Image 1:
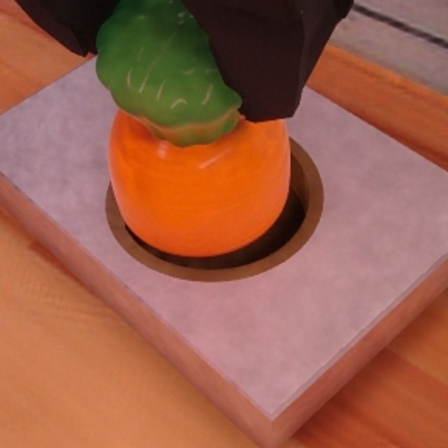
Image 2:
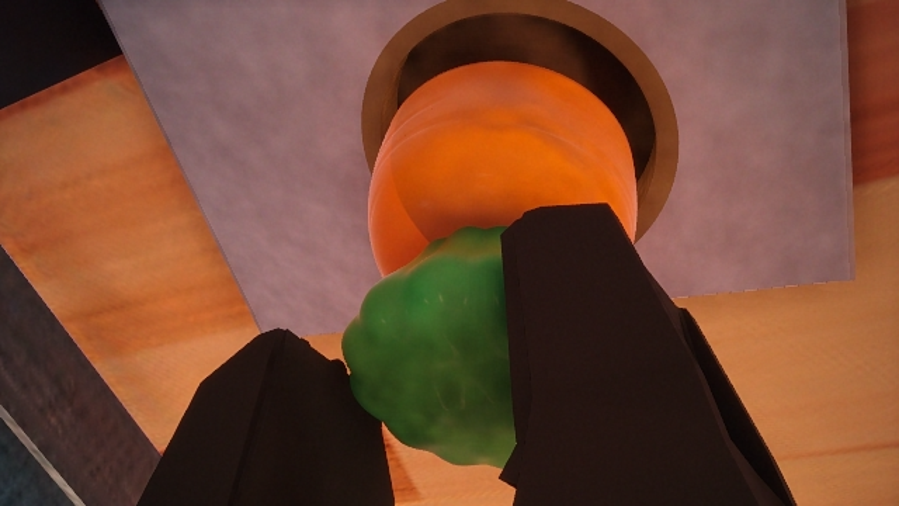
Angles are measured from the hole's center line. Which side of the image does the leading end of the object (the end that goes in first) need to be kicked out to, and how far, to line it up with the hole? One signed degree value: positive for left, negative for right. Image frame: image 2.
-5.3°

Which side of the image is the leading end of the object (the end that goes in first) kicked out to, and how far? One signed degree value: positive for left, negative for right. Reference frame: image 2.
5.3°

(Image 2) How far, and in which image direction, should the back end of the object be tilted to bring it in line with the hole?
5.3° to the left

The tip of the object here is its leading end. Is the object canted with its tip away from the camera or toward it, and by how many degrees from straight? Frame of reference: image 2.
Tip toward the camera, 3.5°

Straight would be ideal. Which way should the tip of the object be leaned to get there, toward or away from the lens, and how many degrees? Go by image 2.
Away from the lens, 3.5°

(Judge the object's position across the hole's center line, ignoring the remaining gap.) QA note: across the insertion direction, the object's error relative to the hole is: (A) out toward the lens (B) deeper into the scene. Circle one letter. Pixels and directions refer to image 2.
B

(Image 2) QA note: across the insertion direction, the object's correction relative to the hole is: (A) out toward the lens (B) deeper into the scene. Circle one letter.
A
